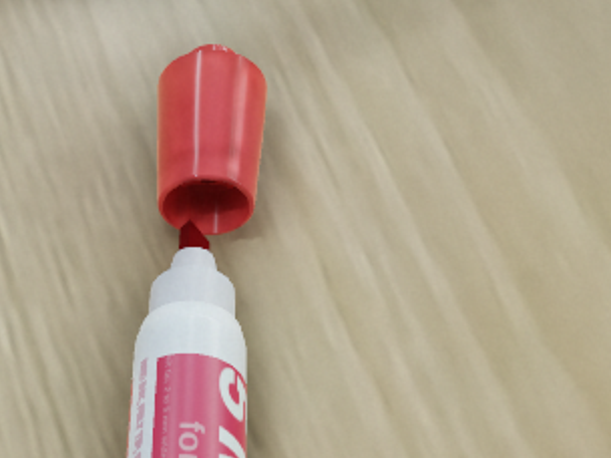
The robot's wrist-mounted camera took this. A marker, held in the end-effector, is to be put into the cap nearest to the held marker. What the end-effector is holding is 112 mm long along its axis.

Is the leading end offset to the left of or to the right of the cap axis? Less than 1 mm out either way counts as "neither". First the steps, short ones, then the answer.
Leading end at x=191, y=227, cap at x=205, y=207
Gap along the axis ≈ 1.8 mm
Pushed straight in, it lands at x=191, y=217
Its miss has a component of 13.4 px to the left
Scale that way ≈ 6.44 px/mm
Offset = 13.4 / 6.44 = 2.1 mm
So: left
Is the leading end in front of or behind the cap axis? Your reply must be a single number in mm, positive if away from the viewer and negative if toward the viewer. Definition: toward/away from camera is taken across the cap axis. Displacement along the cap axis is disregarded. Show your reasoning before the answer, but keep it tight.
Leading end at x=191, y=227, cap at x=205, y=207
Gap along the axis ≈ 1.8 mm
Pushed straight in, it lands at x=191, y=217
Its miss has a component of 11.4 px away from the viewer
Scale that way ≈ 3.99 px/mm
Offset = 11.4 / 3.99 = 2.9 mm
So: 2.9
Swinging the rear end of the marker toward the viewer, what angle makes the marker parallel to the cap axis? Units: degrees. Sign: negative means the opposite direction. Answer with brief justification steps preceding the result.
If it were straight, the marker would be seen about 53° from end-on
It's seen about 47° from end-on
Its rear end leans 53 - 47 = 6° toward the viewer, so its leading end points away from the viewer
So: -6
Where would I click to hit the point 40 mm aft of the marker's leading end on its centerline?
x=182, y=439
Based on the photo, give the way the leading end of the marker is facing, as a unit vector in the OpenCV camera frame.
[0.05, -0.86, 0.51]
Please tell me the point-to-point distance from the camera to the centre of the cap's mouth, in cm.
22.1 cm
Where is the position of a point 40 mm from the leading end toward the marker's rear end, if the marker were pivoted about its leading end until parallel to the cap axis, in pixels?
x=177, y=454
